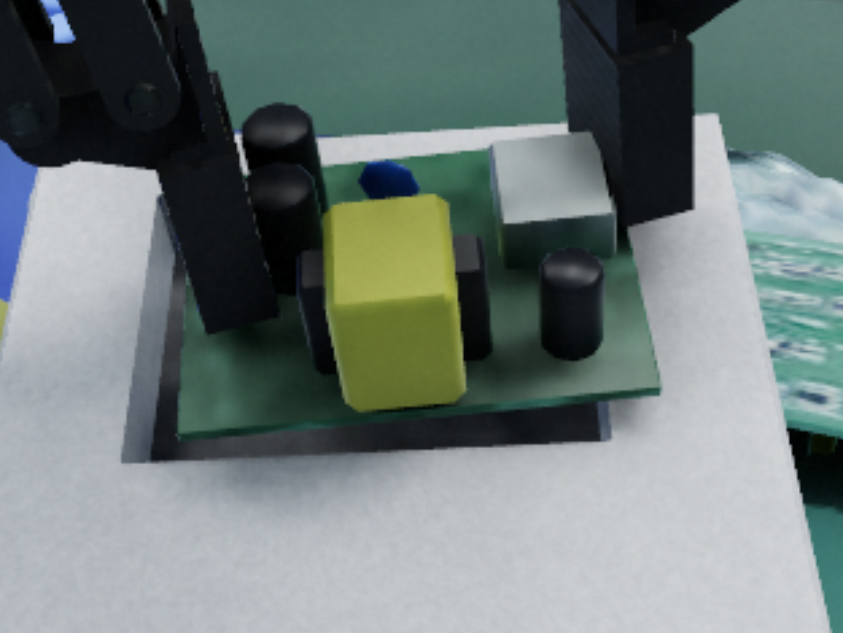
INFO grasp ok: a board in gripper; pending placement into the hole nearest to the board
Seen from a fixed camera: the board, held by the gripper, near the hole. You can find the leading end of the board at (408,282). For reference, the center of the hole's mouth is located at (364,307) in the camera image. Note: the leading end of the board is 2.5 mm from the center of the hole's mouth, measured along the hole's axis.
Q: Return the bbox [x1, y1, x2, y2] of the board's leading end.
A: [179, 143, 661, 442]
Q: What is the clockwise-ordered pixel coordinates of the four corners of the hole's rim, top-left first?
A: (157,194), (578,169), (612,441), (119,464)
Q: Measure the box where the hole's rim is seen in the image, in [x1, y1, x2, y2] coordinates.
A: [119, 169, 612, 464]
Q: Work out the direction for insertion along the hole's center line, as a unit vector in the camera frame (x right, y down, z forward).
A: [0.08, 0.61, 0.79]
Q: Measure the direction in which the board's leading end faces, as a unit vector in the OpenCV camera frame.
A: [0.10, 0.62, 0.78]
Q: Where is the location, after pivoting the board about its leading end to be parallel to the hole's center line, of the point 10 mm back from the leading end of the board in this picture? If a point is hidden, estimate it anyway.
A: (401,219)
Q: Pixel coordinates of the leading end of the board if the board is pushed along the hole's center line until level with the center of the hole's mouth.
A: (409,297)
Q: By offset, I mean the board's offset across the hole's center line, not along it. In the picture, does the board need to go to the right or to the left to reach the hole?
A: It needs to go to the left.
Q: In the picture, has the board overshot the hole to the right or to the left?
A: It has overshot to the right.
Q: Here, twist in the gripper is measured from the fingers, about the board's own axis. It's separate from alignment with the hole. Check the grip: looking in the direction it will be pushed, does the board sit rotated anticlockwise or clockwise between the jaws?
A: It sits rotated clockwise between the jaws.
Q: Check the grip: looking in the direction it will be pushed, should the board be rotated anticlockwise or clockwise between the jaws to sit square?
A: It should be rotated anticlockwise between the jaws.
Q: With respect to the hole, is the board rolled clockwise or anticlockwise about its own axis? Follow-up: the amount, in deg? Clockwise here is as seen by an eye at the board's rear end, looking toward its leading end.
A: Anticlockwise, 3°
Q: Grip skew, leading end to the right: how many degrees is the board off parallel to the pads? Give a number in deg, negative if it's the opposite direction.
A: 0
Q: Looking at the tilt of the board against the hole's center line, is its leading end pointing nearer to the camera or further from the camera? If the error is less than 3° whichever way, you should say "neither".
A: neither
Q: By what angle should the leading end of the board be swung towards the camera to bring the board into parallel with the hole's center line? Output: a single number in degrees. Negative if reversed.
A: -1
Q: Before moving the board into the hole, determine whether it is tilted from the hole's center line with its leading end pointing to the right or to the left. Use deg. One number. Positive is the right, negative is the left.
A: +1
